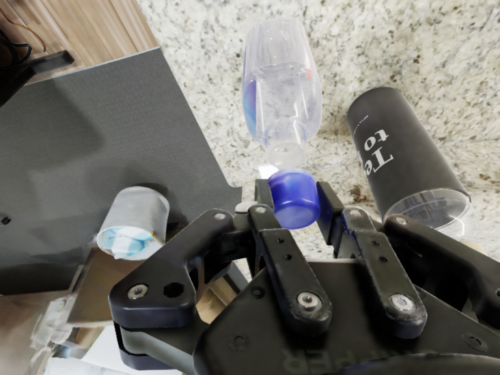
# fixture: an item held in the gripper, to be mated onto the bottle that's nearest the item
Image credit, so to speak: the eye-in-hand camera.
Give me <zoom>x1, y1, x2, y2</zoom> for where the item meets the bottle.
<zoom>200, 100, 340, 240</zoom>
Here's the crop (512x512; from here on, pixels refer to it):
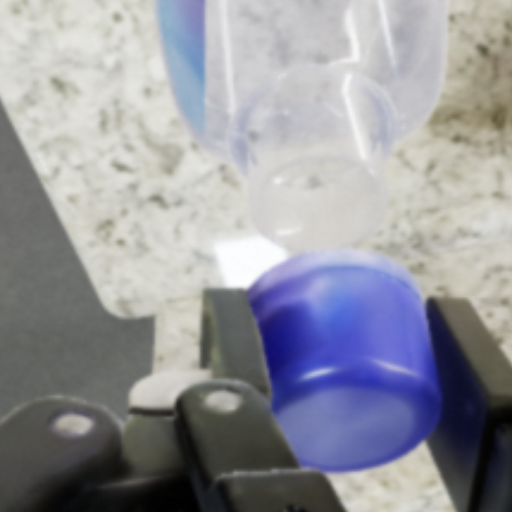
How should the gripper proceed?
Move the item 2 mm toward the camera. Then guide it straight on.
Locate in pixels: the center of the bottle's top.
(318, 204)
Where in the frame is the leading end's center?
(329, 311)
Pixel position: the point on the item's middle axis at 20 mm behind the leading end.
(342, 410)
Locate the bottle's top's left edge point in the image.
(249, 212)
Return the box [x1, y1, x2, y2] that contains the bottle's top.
[249, 150, 388, 253]
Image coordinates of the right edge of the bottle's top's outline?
(389, 196)
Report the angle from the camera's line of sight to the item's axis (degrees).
49 degrees
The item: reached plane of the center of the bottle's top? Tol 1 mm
no
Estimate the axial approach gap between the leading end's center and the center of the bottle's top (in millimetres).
25 mm
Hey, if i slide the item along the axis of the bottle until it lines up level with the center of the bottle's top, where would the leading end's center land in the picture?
(319, 211)
